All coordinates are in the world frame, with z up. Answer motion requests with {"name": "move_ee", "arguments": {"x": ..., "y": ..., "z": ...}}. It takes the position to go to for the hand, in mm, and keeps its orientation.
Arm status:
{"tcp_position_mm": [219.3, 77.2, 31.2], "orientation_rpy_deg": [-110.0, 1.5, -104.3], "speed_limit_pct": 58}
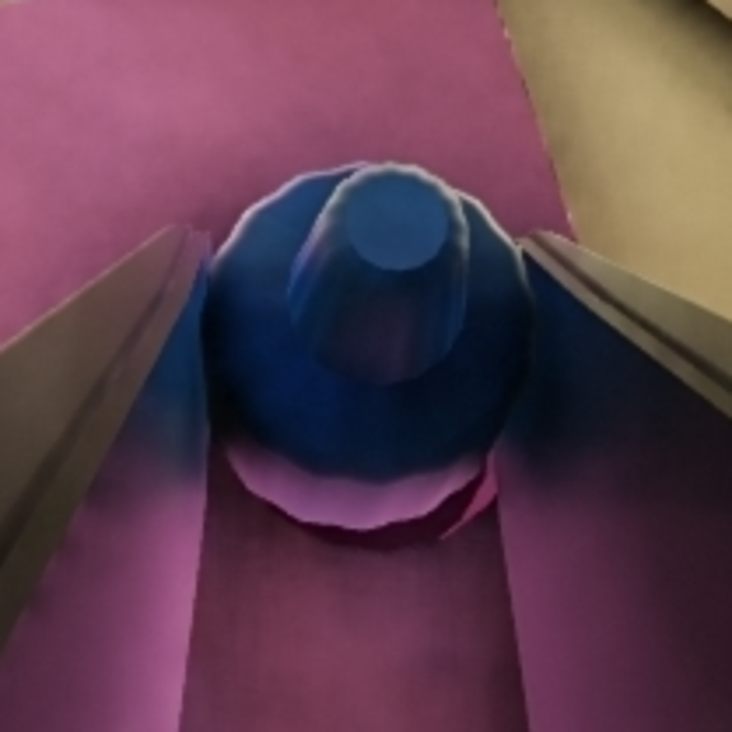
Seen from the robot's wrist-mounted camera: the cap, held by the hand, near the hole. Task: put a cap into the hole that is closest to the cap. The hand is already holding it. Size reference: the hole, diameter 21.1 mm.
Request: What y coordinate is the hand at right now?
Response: 77.2 mm

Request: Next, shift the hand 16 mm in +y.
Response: {"name": "move_ee", "arguments": {"x": 219.3, "y": 93.2, "z": 31.2}}
